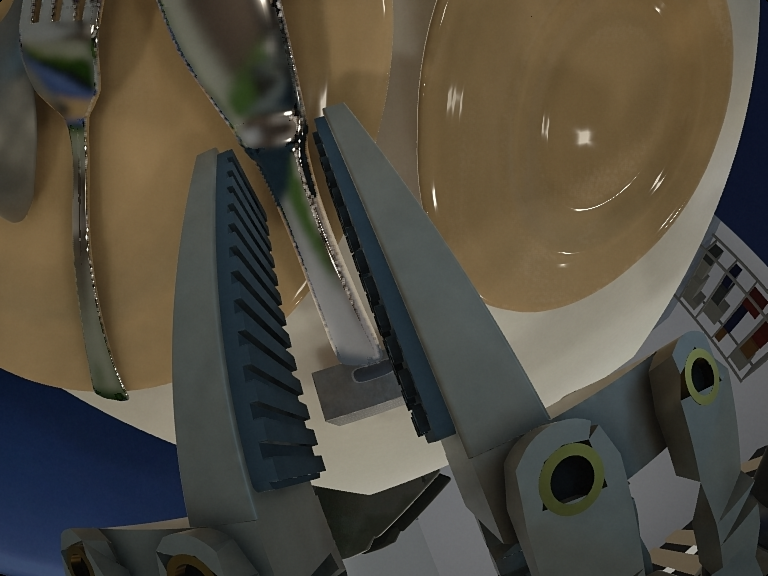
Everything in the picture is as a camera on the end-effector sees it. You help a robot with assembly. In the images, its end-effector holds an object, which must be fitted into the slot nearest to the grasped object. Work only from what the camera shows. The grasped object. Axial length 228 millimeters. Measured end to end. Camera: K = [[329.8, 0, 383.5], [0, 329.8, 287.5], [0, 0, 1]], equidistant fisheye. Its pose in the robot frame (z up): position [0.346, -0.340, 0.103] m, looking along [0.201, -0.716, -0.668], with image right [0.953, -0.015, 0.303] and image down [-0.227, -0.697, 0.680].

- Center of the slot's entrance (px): (374, 371)
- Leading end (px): (362, 362)
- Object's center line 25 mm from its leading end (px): (353, 339)
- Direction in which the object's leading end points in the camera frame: [0.09, 0.55, 0.83]
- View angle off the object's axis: 23°

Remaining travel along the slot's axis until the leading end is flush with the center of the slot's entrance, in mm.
Can't tell exactly when looking along the axis: about 11 to 28 mm. A look from the side would help.
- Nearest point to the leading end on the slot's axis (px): (371, 362)
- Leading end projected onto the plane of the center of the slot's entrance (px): (366, 370)

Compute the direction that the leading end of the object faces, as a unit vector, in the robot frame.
[0.13, -0.98, -0.15]

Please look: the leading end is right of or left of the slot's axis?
Left

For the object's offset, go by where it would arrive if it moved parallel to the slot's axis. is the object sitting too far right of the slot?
no

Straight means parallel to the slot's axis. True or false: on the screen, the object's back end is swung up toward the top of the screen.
True

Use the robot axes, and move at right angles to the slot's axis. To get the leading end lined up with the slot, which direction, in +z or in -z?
+z

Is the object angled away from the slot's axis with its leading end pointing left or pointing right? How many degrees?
Right, 3°
